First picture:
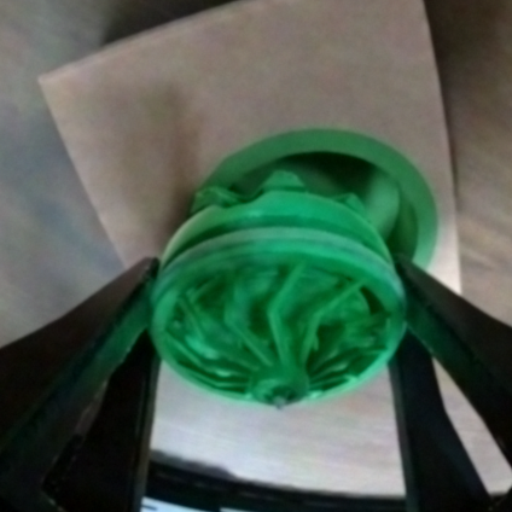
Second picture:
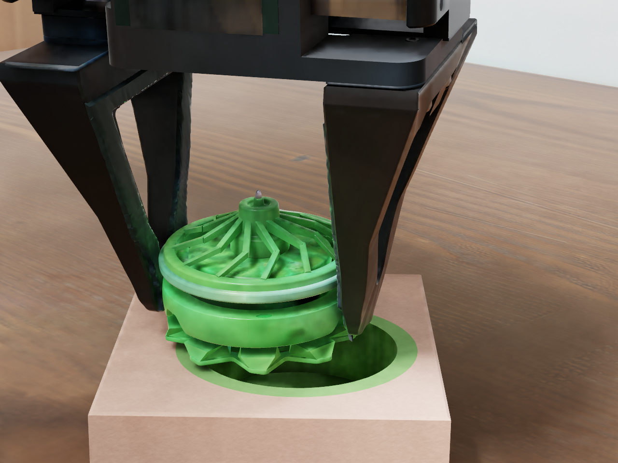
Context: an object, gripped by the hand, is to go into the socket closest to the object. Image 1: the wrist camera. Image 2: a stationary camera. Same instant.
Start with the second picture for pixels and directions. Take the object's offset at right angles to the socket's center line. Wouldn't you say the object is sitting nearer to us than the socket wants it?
No
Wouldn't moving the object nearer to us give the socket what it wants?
Yes
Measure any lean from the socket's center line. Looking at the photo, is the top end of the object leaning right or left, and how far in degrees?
Left, 2°
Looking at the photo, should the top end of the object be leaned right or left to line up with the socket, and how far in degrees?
Right, 2°
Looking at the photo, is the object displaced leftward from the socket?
Yes
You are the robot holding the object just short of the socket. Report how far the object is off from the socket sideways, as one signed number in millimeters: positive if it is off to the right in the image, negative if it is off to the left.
-8.9 mm
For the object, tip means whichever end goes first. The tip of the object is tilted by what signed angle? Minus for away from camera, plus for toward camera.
-5°
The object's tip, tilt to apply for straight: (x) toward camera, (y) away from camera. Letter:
x
